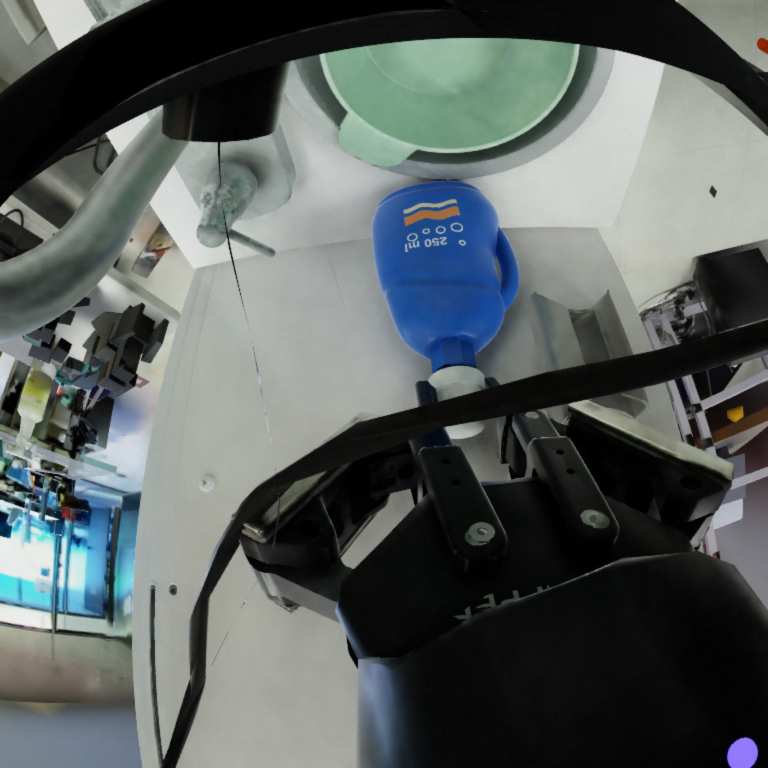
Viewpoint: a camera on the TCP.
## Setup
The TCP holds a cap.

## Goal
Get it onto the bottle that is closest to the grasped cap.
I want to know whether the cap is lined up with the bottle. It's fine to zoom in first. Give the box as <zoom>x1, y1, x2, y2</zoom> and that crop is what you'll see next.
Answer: <zoom>410, 330, 520, 440</zoom>
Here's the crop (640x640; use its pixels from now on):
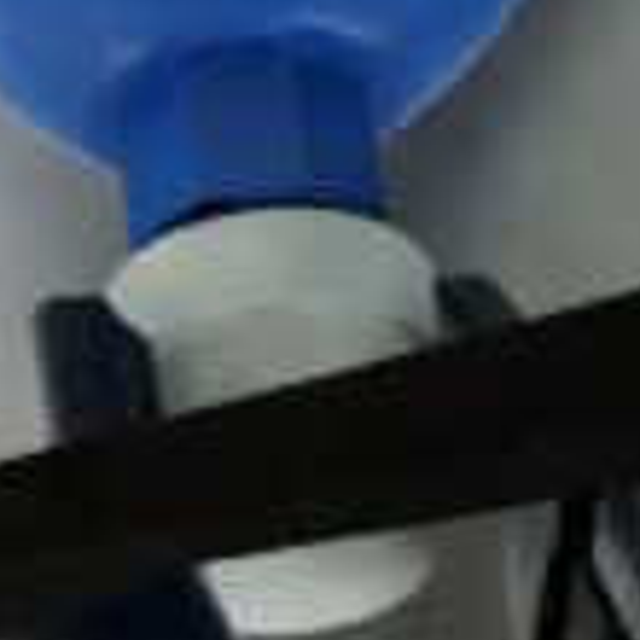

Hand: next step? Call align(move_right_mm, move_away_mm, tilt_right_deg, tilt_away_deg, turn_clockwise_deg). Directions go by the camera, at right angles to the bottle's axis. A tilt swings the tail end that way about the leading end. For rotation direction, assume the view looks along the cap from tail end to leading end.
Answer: align(-0.2, -4.0, 0, 4, 0)
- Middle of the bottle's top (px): (259, 253)
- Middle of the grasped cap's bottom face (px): (267, 295)
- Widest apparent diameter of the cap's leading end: 332 px
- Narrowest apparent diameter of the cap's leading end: 171 px
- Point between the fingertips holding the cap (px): (262, 392)
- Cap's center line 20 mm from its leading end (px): (300, 539)
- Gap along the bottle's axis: 1.5 mm
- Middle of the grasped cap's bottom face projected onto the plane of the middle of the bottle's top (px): (265, 278)
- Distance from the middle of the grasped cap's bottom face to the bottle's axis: 4.0 mm
